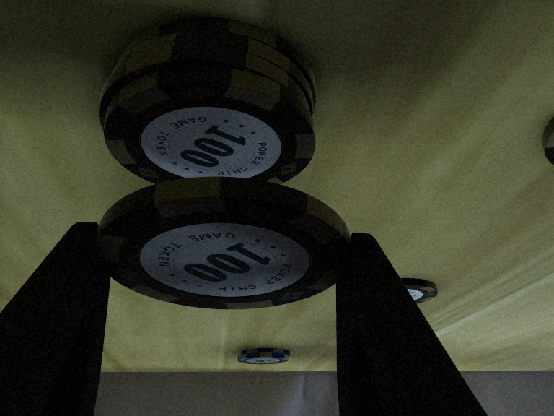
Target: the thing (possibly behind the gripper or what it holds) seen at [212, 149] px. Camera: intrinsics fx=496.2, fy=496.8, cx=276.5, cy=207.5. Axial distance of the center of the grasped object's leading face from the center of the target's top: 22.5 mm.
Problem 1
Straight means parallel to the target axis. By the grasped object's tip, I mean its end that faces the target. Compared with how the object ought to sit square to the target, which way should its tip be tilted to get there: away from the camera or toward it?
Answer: Toward it
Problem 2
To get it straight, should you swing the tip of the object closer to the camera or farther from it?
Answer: closer
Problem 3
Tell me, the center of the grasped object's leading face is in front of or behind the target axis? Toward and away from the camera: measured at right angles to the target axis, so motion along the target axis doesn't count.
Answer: In front
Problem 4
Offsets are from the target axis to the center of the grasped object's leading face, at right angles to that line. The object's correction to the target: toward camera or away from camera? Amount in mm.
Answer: Away from camera, 6.5 mm.
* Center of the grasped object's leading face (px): (226, 247)
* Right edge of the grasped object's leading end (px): (346, 252)
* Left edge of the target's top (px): (104, 143)
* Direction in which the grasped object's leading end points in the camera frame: [-0.01, -0.85, 0.53]
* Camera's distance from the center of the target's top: 9.8 cm
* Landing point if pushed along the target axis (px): (230, 131)
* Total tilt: 7°
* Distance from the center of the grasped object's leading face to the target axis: 7.2 mm
